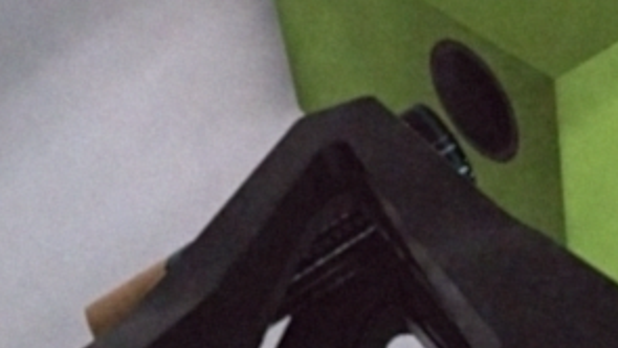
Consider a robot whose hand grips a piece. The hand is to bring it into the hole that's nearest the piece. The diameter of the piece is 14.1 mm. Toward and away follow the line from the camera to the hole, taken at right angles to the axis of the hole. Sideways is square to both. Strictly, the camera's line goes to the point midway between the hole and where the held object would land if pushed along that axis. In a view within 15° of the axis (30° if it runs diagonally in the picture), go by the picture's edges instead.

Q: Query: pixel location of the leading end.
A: (448, 146)
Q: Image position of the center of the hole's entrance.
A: (472, 101)
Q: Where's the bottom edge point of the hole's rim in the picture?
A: (503, 151)
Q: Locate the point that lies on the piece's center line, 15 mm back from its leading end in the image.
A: (351, 208)
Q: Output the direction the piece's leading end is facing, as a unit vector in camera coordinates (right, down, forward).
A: [0.84, -0.48, 0.24]
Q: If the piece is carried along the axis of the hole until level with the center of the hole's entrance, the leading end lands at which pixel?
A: (496, 117)
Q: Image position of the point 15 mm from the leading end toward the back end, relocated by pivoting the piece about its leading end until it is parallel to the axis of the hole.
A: (354, 203)
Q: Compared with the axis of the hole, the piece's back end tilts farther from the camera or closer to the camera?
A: Farther
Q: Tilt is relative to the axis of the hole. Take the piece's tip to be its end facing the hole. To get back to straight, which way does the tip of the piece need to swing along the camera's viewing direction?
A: Away from the camera
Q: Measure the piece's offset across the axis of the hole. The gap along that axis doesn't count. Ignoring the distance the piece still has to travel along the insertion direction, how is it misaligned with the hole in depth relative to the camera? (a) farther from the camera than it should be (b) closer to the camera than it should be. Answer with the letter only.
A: b
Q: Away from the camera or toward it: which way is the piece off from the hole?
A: toward
